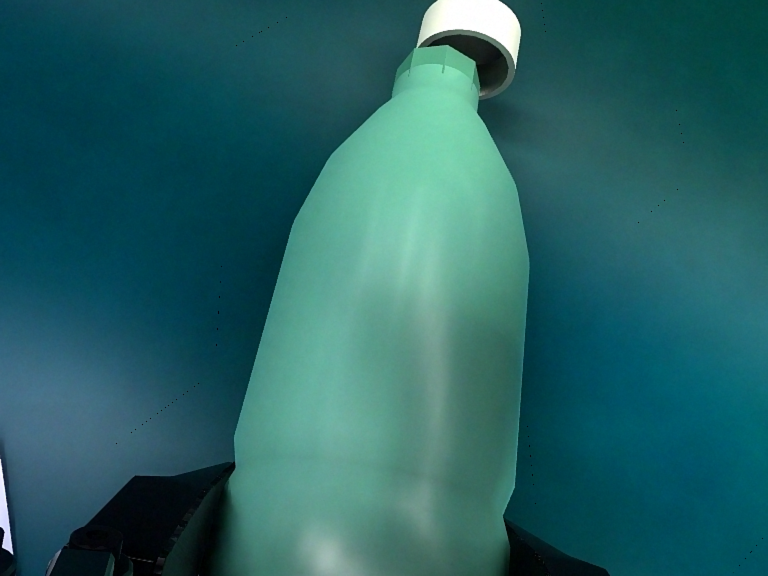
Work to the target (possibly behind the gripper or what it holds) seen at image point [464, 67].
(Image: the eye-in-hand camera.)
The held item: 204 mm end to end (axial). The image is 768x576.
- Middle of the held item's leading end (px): (438, 77)
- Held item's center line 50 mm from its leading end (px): (415, 214)
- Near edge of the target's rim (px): (471, 35)
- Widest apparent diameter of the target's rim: 88 px
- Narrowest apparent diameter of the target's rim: 61 px
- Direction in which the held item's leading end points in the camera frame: [0.16, -0.86, 0.48]
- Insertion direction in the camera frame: [0.20, -0.91, 0.37]
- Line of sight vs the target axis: 49 degrees
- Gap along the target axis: 5.5 mm
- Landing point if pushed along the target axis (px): (441, 63)
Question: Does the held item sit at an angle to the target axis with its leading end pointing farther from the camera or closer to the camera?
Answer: Farther
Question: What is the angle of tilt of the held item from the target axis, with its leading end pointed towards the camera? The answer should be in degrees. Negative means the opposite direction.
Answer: -7
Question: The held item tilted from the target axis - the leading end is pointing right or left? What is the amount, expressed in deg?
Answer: Left, 2 degrees
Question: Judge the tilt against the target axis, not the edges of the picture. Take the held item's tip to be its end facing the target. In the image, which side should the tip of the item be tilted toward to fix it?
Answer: Right
